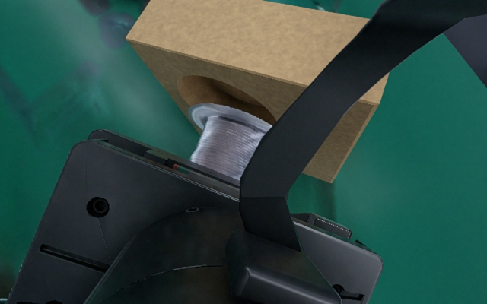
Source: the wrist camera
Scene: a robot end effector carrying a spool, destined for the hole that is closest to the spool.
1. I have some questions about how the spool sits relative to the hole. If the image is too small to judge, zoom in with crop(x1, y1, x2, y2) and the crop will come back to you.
crop(170, 0, 380, 210)
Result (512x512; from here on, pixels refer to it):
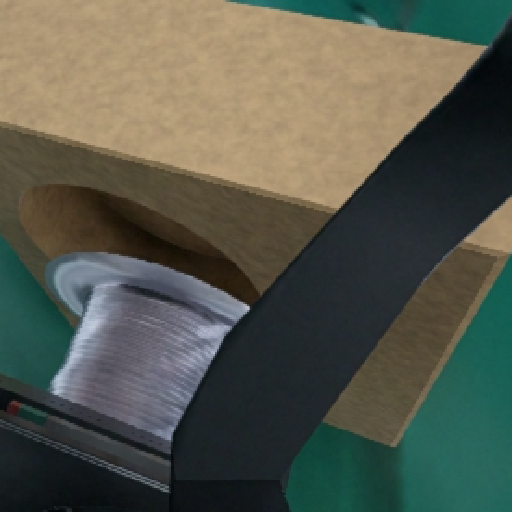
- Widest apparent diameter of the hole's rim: 271 px
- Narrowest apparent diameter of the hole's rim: 99 px
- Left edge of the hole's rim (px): (16, 209)

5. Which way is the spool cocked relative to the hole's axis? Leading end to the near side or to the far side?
Far side

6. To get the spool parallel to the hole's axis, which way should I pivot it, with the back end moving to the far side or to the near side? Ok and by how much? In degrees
Far side, 2 degrees
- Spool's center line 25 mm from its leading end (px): (131, 406)
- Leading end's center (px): (165, 319)
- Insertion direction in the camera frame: [0.40, -0.88, 0.26]

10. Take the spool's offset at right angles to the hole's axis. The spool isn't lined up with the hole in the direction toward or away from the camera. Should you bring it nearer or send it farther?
Nearer

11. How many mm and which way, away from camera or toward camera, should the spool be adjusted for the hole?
6.2 mm toward the camera.
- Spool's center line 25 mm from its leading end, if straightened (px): (125, 404)

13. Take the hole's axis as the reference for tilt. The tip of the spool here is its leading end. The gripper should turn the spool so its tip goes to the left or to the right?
So the tip goes to the right.

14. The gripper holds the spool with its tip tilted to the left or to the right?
The tip is tilted to the left.
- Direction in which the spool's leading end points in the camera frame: [0.34, -0.90, 0.28]
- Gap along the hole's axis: 6.9 mm
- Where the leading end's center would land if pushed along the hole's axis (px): (176, 297)
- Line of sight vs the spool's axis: 70 degrees
